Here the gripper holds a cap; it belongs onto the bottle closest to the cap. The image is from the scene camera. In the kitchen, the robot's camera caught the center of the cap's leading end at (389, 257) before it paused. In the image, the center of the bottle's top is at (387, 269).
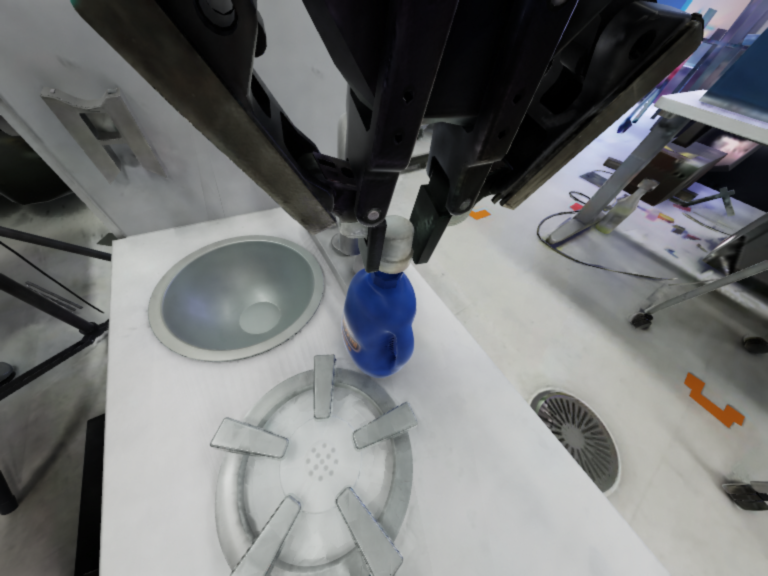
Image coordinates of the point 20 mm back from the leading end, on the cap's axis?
(395, 232)
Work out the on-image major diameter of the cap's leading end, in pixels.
42 px
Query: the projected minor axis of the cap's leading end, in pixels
32 px
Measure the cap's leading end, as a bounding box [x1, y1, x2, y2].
[368, 242, 410, 274]
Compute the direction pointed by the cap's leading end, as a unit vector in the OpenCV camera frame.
[-0.12, 0.55, 0.82]
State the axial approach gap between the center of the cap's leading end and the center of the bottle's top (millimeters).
10.8 mm
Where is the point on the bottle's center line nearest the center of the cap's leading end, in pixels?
(390, 256)
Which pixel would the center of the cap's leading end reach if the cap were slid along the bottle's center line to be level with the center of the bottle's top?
(387, 269)
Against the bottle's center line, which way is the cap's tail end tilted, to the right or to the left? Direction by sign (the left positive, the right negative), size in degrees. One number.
0
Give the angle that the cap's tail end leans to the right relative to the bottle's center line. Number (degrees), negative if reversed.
0
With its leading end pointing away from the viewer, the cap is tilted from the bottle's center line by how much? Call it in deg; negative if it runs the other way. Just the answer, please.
4
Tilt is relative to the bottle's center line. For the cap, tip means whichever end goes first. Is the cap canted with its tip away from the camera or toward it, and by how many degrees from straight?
Tip away from the camera, 4°
